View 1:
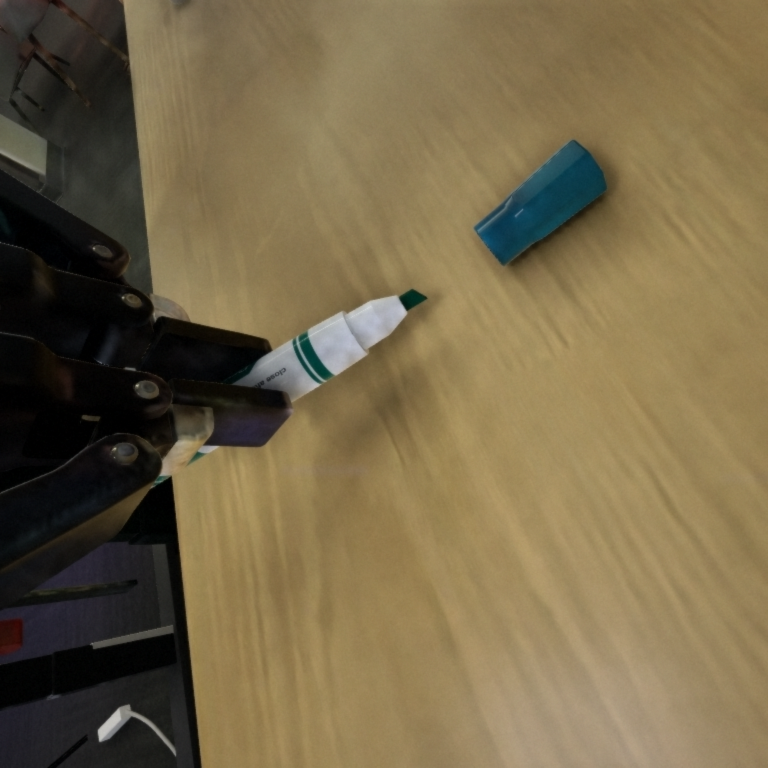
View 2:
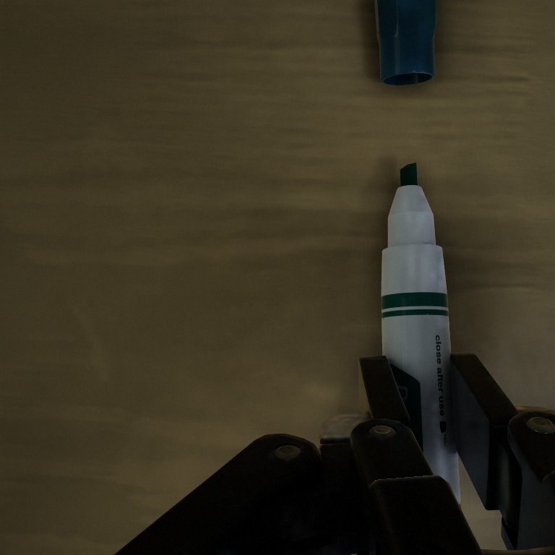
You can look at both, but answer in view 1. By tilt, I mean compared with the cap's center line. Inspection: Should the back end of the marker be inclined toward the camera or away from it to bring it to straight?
The back end should be inclined 8° away from the camera.
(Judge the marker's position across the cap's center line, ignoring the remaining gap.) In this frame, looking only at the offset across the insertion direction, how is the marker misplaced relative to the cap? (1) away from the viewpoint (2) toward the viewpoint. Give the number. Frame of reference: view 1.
2
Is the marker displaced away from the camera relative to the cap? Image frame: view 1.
No
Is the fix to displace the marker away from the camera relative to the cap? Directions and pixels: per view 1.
Yes
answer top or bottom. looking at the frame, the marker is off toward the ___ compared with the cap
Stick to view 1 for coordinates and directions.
top
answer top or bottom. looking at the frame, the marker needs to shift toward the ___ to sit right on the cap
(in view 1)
bottom
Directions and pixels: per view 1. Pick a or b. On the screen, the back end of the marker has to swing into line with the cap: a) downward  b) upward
a
